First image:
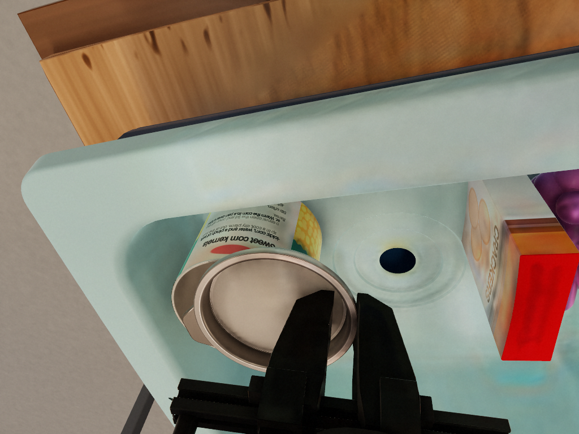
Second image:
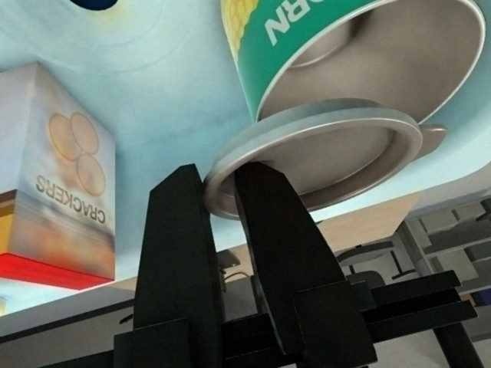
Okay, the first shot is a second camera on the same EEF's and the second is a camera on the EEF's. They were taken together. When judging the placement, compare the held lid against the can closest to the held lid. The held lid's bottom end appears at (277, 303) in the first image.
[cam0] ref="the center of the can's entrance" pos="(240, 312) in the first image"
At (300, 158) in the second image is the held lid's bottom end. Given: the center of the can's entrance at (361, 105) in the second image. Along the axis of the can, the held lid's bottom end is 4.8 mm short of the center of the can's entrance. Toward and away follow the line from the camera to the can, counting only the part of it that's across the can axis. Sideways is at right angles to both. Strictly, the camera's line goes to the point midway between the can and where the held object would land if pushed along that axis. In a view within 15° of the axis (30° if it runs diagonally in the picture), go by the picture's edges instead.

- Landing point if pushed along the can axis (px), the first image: (279, 294)
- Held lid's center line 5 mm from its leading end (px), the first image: (275, 312)
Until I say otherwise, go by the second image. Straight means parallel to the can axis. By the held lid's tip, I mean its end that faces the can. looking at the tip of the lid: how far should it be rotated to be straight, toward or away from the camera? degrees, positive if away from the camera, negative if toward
+3.7°
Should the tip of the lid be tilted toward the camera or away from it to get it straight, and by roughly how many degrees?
Away from the camera, 3.7°
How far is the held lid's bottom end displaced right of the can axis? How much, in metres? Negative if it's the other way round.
-0.0214
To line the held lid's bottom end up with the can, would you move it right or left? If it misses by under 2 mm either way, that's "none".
Right
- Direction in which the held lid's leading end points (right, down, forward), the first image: [0.13, -0.52, 0.84]
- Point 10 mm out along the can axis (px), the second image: (377, 133)
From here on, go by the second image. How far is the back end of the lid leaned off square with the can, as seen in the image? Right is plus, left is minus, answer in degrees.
-2.7°
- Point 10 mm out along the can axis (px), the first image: (234, 331)
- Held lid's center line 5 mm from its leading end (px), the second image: (304, 173)
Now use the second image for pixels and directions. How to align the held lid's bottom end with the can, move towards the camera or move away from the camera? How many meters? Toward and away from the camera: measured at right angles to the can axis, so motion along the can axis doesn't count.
Towards, 0.0047 m
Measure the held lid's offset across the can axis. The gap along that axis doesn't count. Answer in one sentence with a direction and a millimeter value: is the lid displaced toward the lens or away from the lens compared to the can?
It is displaced 4.7 mm away from the lens.
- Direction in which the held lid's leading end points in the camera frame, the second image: [-0.20, -0.90, 0.39]
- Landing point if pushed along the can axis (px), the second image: (295, 146)
